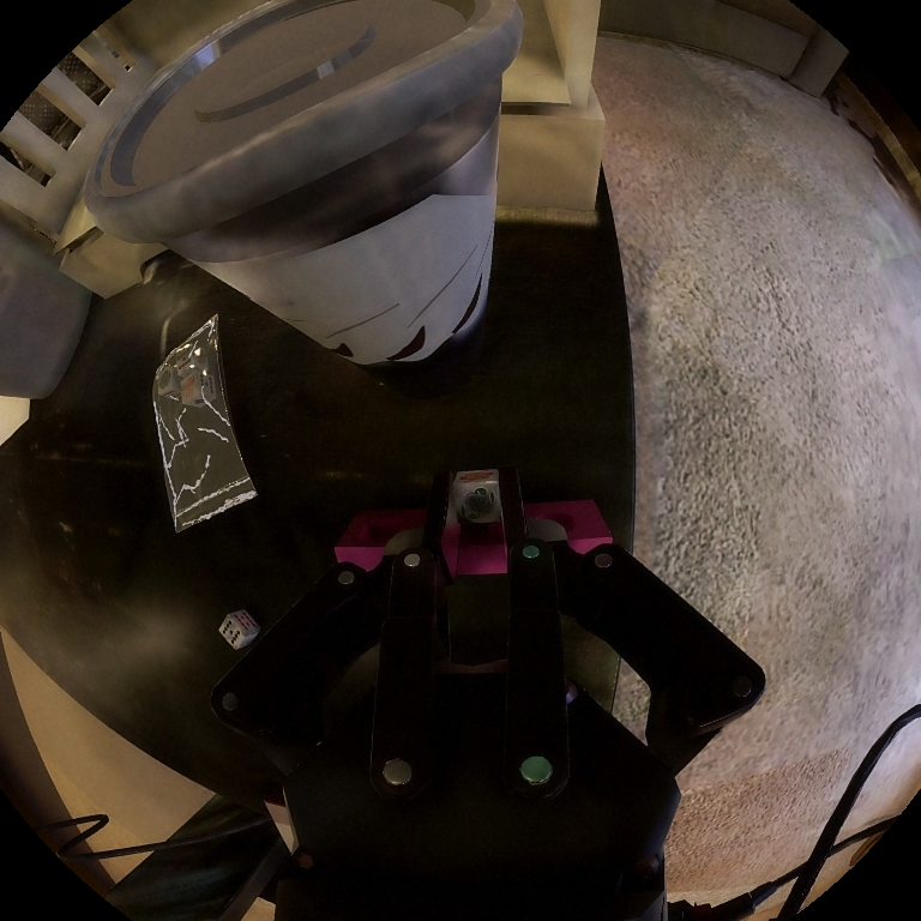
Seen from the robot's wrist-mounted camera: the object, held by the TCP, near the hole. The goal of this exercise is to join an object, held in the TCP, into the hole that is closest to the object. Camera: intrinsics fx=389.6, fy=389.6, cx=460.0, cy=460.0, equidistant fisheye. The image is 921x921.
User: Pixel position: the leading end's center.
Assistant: (480, 515)

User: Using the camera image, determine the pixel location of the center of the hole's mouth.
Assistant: (466, 527)

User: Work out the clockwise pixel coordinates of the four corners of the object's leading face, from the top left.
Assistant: (461, 508), (501, 505), (502, 522), (457, 525)

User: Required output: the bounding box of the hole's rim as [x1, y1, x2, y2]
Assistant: [442, 515, 488, 539]

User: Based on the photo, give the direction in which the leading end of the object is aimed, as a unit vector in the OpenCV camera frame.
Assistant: [0.10, 0.96, 0.25]

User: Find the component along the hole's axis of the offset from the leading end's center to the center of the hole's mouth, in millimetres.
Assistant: 8.5

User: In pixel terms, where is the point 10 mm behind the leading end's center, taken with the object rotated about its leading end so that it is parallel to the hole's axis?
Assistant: (478, 490)

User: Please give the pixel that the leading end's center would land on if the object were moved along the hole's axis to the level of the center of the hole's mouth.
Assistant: (482, 534)

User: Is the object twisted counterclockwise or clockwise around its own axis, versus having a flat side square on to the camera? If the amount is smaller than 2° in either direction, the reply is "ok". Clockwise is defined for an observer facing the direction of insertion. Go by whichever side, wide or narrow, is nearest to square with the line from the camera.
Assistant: Clockwise

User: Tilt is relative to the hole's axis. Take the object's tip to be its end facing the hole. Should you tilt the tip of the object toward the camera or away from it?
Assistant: away

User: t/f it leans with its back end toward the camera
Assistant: false

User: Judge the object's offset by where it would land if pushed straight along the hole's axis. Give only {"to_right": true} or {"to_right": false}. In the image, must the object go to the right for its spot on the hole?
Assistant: {"to_right": false}

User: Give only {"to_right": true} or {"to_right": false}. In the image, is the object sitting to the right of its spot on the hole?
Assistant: {"to_right": true}

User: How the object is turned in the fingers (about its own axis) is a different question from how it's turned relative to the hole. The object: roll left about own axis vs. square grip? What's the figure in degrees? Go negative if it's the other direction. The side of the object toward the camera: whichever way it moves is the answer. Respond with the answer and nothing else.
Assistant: 1

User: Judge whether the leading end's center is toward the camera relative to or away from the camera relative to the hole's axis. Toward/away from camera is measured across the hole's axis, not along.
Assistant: Toward
